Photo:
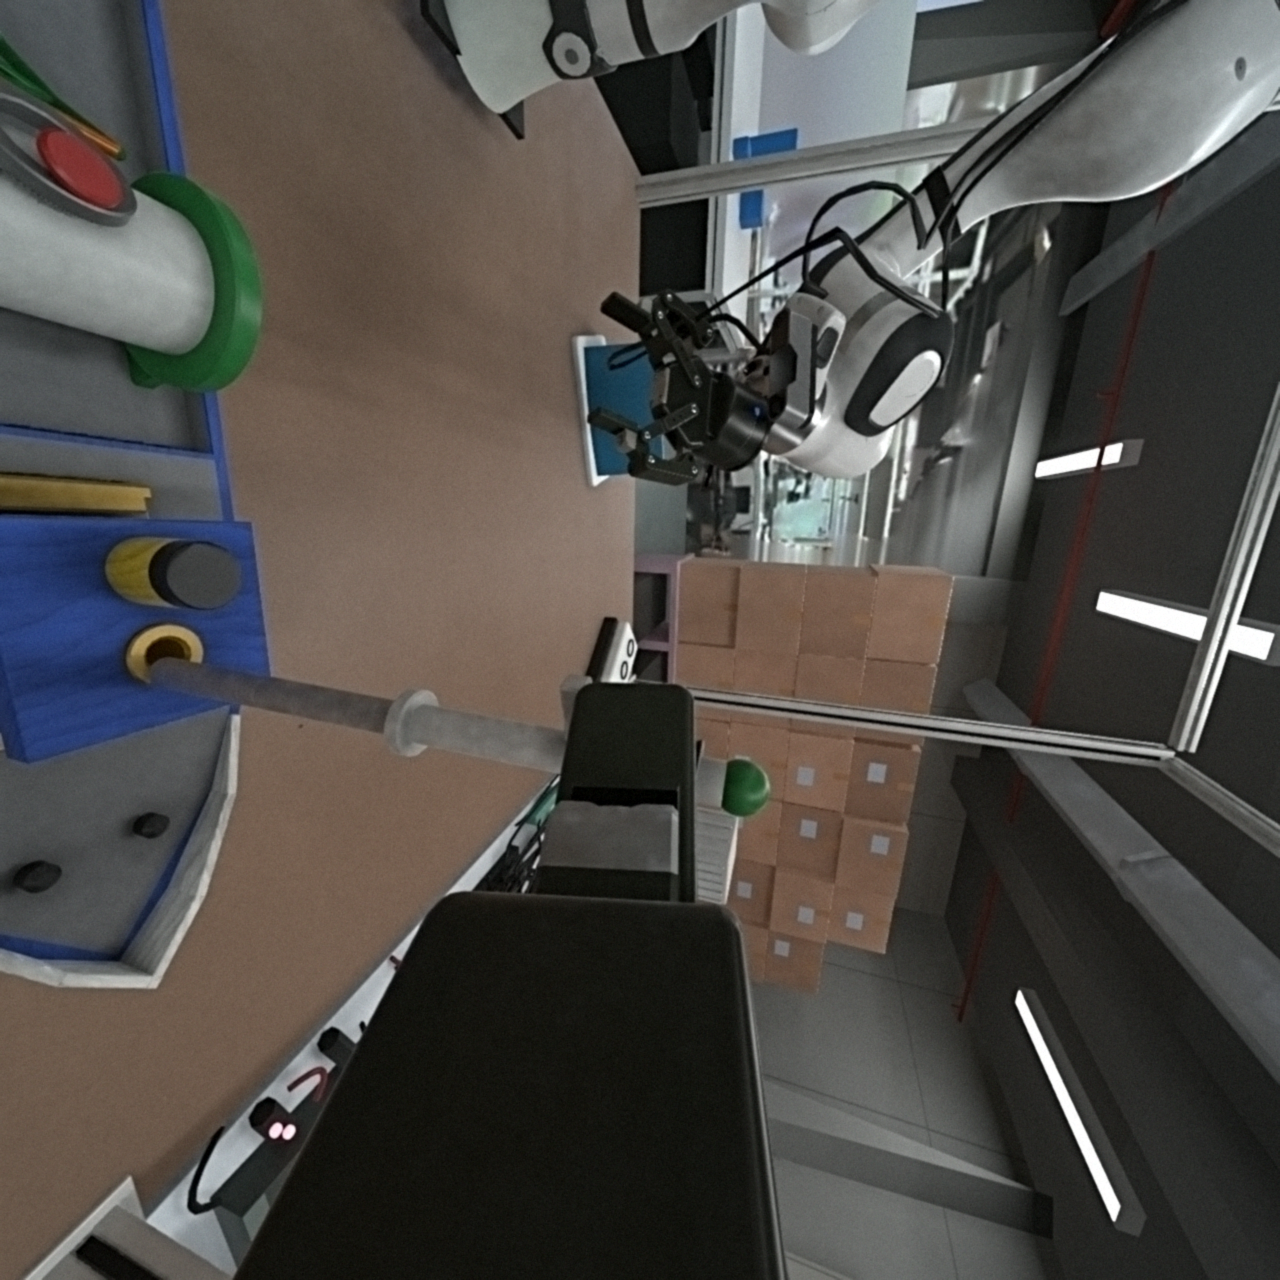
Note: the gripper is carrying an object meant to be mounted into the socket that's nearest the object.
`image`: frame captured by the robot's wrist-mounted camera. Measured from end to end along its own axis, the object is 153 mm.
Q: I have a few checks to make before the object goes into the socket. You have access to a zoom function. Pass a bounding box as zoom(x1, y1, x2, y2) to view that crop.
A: zoom(80, 580, 250, 750)
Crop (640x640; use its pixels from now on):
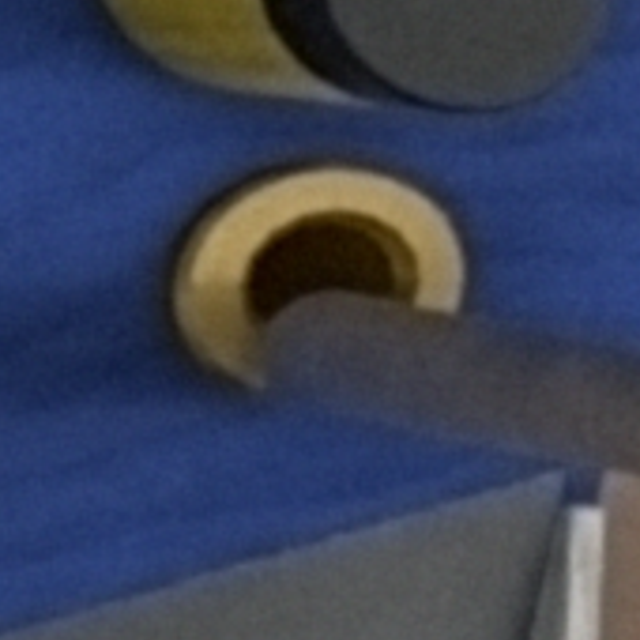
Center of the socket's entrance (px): x=333, y=284
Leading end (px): x=305, y=344
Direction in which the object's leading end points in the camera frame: [-0.97, -0.14, 0.21]
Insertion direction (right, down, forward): [-0.95, -0.10, 0.28]
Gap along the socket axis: 0.2 cm
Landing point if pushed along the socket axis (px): x=282, y=341
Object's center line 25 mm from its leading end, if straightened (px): x=570, y=388

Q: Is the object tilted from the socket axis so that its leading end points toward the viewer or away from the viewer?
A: Toward

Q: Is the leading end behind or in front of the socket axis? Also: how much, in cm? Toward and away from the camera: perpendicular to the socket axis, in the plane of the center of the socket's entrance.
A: In front, 0.2 cm

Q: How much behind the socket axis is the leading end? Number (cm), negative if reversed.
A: -0.2
